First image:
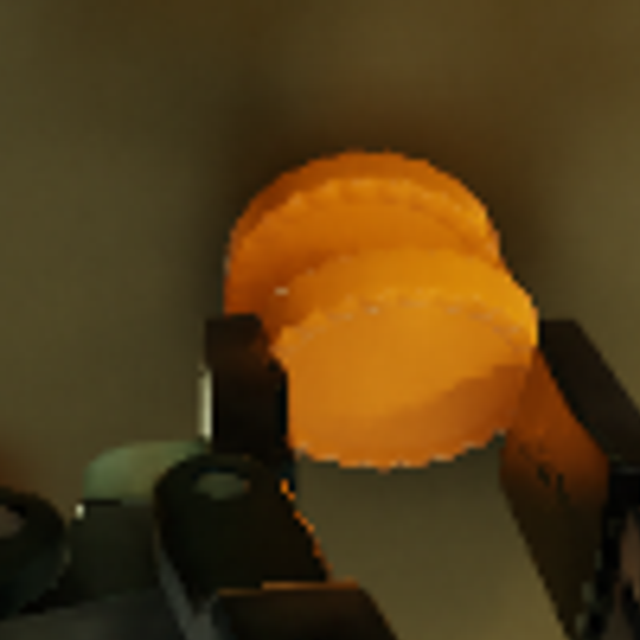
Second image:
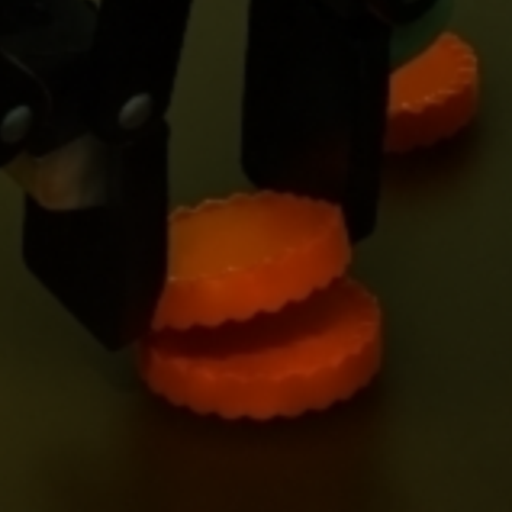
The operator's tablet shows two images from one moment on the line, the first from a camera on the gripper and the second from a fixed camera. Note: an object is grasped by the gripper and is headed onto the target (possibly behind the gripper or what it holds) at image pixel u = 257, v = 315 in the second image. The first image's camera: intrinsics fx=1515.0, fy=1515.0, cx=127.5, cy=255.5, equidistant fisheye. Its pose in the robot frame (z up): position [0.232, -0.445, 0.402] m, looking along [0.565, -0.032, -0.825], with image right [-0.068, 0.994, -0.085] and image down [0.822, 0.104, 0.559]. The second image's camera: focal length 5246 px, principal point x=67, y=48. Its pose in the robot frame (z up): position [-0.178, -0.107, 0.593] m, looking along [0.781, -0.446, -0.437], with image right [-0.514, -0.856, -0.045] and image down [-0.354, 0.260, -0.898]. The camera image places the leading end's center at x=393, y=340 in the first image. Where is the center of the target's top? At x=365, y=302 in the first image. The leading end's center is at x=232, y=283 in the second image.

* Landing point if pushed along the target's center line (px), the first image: x=390, y=312
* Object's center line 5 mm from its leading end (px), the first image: x=397, y=375
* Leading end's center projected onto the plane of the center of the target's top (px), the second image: x=233, y=318
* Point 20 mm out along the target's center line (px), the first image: x=372, y=415
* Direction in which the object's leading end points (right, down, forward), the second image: [0.24, 0.93, 0.27]
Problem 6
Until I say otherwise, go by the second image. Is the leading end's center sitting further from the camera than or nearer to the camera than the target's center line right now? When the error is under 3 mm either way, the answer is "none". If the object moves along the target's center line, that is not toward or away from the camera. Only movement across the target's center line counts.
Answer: none
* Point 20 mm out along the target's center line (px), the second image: x=253, y=178
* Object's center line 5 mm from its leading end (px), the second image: x=223, y=247
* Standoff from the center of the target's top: 5.2 mm
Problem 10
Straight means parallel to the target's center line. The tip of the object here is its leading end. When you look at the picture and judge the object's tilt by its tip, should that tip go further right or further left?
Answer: The tip should go further left.
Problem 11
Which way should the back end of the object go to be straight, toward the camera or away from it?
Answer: Toward the camera, by 9.5°.
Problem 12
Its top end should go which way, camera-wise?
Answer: Toward the camera.
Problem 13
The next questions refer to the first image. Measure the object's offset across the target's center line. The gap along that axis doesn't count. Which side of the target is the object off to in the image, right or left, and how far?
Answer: Right, 2.8 mm
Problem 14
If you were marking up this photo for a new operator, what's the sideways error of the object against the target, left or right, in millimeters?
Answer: Right, 2.8 mm
